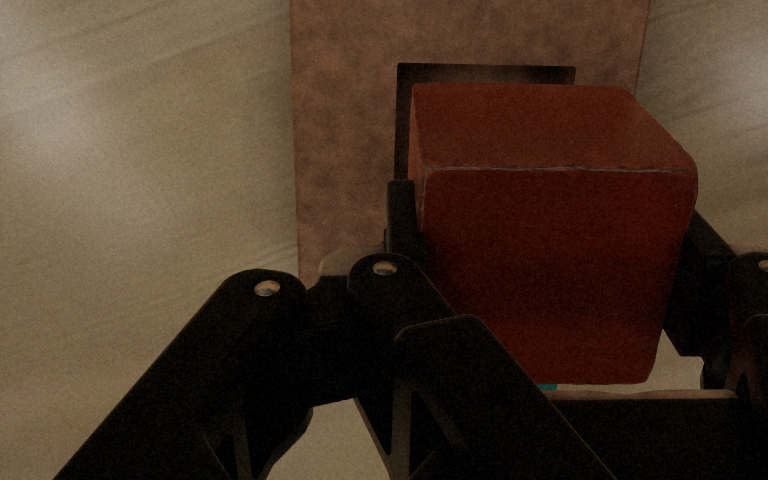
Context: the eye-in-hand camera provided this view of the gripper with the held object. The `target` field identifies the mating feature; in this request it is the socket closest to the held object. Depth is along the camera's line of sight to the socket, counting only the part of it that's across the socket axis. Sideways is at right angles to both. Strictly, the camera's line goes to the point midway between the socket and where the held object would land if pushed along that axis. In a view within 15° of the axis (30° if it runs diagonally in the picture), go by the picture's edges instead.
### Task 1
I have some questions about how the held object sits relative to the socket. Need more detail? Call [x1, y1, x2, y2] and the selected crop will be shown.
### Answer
[340, 0, 730, 390]
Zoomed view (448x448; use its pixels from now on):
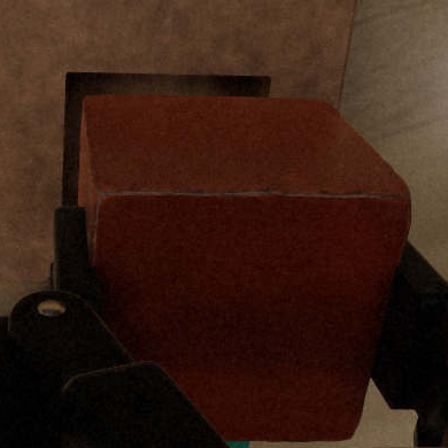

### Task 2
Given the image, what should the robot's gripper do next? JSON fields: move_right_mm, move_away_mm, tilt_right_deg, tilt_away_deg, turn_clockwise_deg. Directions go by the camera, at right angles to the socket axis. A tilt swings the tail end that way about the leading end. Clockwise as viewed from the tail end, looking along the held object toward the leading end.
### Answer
{"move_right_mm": -4.2, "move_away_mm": 3.5, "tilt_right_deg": 0, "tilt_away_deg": -4, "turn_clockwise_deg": 0}

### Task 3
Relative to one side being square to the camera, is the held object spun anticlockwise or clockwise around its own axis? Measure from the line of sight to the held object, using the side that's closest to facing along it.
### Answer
Clockwise
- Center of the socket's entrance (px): [160, 171]
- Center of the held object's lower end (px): [191, 205]
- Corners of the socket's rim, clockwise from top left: [65, 71], [271, 76], [247, 261], [60, 257]
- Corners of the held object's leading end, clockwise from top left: [81, 92], [326, 96], [288, 304], [73, 301]
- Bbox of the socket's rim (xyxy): [60, 71, 271, 261]
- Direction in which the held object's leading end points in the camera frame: [-0.01, -0.49, 0.87]
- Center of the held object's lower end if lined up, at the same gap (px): [178, 225]
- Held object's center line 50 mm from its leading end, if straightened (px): [233, 312]
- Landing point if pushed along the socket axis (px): [171, 153]
